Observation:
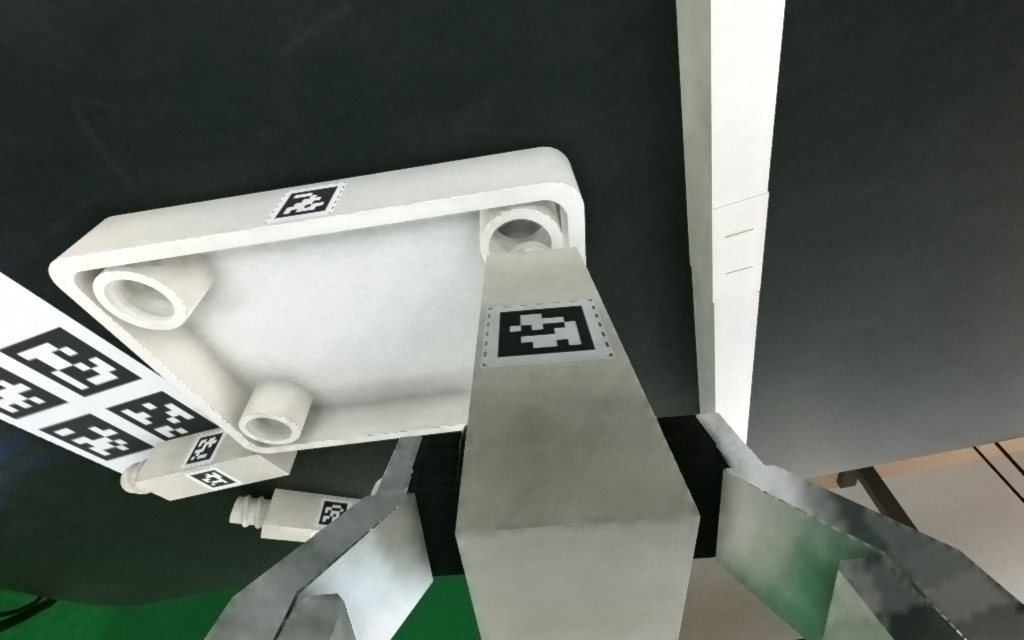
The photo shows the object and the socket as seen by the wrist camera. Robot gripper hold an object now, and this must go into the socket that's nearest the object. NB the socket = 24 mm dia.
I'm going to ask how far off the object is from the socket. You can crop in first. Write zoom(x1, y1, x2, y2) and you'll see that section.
zoom(310, 180, 660, 530)
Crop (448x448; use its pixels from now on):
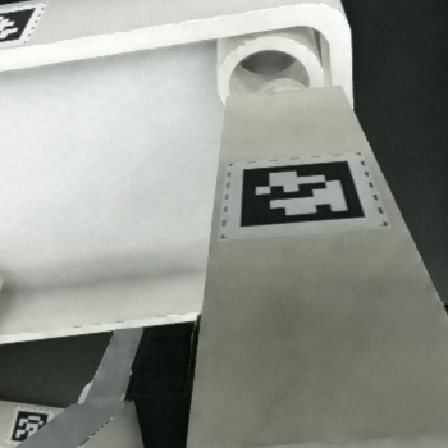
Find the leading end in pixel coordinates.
[282, 108]
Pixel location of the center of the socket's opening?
[269, 85]
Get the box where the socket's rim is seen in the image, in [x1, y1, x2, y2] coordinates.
[229, 50, 308, 116]
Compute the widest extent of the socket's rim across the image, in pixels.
80 px
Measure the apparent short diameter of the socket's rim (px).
66 px
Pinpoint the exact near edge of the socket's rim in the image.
[264, 50]
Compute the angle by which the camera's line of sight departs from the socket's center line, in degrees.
34°
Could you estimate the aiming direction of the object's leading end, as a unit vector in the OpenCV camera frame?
[-0.01, -0.48, 0.88]
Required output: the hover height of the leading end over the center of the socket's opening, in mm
2 mm
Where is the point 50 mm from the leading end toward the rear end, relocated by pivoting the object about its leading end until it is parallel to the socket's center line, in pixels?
[298, 230]
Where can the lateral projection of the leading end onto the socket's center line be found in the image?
[269, 90]
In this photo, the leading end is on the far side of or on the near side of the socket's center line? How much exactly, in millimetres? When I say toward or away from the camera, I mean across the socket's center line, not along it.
far side, 7 mm
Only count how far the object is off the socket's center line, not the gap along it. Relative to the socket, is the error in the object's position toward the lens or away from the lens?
Away from the lens
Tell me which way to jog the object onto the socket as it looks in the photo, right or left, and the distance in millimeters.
Left, 3 millimeters
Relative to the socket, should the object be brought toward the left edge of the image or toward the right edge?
It should be brought toward the left edge.
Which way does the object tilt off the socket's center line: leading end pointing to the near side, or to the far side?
far side
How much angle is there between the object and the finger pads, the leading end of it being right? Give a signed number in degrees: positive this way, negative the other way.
0
